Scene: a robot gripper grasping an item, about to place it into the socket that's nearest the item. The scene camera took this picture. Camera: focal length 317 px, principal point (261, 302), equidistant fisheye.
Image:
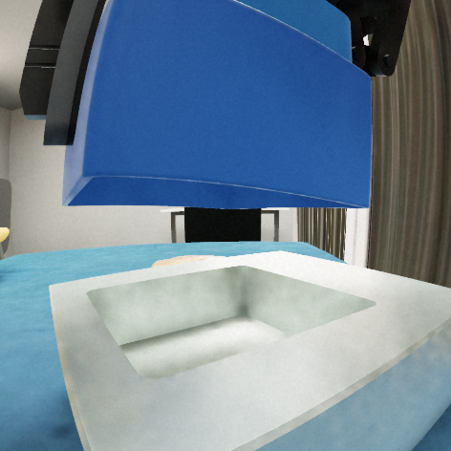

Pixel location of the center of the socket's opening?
(217, 296)
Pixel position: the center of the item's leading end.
(194, 199)
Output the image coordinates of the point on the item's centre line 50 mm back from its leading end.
(209, 36)
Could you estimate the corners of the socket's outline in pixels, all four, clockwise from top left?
(84, 291), (243, 264), (381, 303), (145, 383)
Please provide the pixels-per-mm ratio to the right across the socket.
3.5
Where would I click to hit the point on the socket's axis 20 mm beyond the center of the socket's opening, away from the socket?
(215, 226)
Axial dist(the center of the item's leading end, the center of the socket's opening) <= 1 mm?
No
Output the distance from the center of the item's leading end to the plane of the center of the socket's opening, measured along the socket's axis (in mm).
27.6 mm
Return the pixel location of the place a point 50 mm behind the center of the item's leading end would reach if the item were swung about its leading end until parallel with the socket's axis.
(199, 30)
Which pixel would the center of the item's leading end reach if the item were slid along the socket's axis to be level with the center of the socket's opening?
(198, 300)
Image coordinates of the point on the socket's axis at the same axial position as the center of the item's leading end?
(215, 199)
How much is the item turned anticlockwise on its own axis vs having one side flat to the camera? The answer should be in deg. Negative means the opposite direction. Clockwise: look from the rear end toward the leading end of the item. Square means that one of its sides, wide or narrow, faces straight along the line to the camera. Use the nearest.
+26
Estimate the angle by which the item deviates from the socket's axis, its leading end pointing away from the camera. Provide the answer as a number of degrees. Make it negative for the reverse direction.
-4
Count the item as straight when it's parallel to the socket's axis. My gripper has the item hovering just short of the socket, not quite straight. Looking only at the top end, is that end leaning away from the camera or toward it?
Away from the camera.
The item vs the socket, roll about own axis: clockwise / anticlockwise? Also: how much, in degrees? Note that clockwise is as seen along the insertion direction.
0 degrees
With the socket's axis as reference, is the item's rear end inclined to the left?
No
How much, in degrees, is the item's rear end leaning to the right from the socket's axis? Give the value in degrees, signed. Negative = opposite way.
+3
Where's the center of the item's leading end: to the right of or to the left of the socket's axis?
Left
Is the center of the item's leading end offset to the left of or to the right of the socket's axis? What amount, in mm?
Left, 5.4 mm
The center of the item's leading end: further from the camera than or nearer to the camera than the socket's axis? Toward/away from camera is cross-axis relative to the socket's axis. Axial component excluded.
Nearer
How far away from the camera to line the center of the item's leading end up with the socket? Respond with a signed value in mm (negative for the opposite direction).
+3.5
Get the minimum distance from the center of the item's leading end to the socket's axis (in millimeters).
6.4 mm
